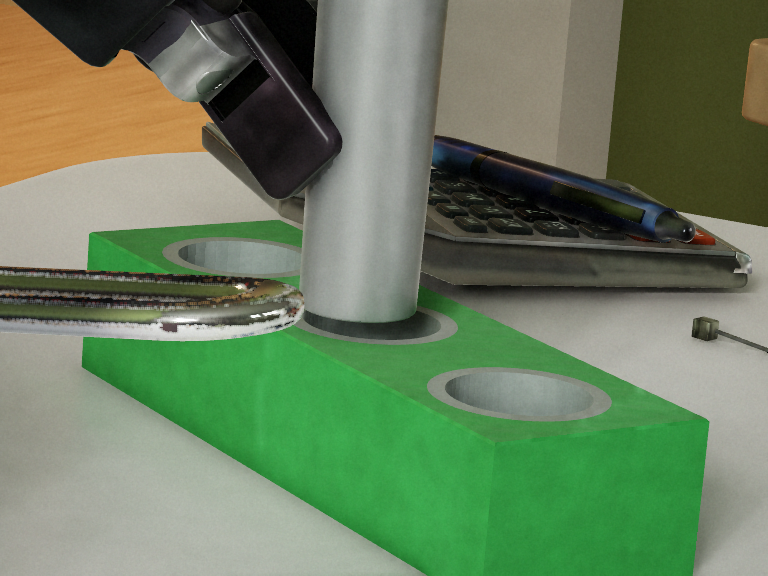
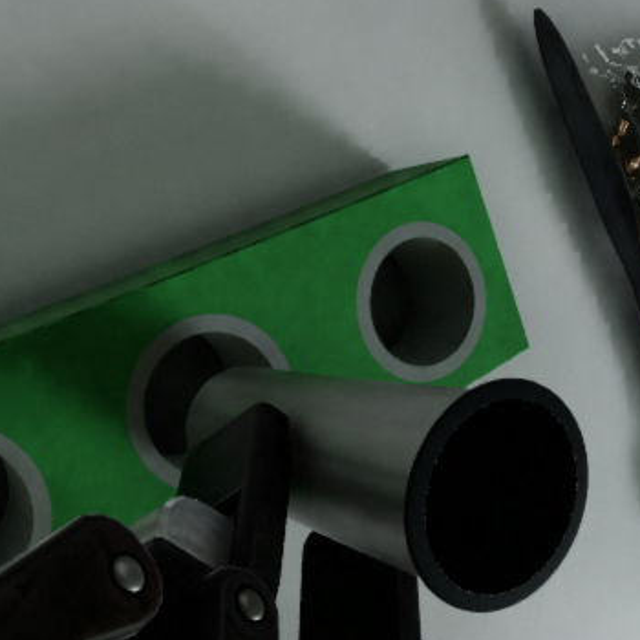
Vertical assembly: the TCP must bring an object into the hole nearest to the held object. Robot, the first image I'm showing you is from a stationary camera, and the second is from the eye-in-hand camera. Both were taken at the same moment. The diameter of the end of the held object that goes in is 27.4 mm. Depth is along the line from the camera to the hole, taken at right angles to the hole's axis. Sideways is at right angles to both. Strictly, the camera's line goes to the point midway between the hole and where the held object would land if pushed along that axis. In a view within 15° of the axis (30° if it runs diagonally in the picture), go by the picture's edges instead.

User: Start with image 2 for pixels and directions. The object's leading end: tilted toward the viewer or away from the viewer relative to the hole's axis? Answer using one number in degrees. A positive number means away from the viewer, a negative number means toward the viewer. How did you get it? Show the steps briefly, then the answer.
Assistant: If it were straight, the object would be seen about 26° from end-on
It's seen about 26° from end-on
Its tail end leans 26 - 26 = 0°
Final answer: 0

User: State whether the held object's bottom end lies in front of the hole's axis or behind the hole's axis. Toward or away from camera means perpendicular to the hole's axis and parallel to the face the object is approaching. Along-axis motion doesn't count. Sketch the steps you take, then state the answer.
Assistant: Image 2: leading end at x=243, y=427, hole at x=214, y=405
Image 1: leading end at x=357, y=307, hole at x=371, y=320
Let g be the gap along the axis, d the offset away from image 2's camera, and s the offset downward in image 2
s ≈ 2.8 mm
In image 2 it looks 7.2 mm out along the axis: 0.41 g + 0.91 d - 0.02 s = 7.2
In image 1 it looks 2.7 mm out along the axis: 0.97 g - 0.26 d + 0.03 s = 2.7
Solving: g = 4.3 mm, d = 6.0 mm
Final answer: behind

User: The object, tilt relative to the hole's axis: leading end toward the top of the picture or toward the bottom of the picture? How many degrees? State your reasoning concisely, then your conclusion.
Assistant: Leading end at x=243, y=427
50 mm back along its center line: x=375, y=465
If it were straight, that would be at x=374, y=466
The difference has a component of 1.5 px toward the top of the picture
At about 6.04 px/mm, that's 1.5 / 6.04 = 0.2 mm
Its tail end leans asin(0.2 / 50) = 0° that way
Final answer: 0 degrees

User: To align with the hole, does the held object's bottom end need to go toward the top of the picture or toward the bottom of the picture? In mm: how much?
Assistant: 2.8 mm up
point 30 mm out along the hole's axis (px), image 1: x=382, y=192
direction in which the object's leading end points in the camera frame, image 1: [-0.08, 0.96, 0.25]
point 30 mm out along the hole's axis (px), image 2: x=278, y=423
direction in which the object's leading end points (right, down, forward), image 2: [-0.50, 0.16, 0.85]
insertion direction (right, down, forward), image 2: [-0.49, 0.16, 0.86]
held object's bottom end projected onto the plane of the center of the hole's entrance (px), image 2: x=235, y=425
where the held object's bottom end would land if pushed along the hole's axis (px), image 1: x=355, y=325

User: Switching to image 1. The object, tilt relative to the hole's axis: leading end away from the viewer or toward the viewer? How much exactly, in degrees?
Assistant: 0 degrees
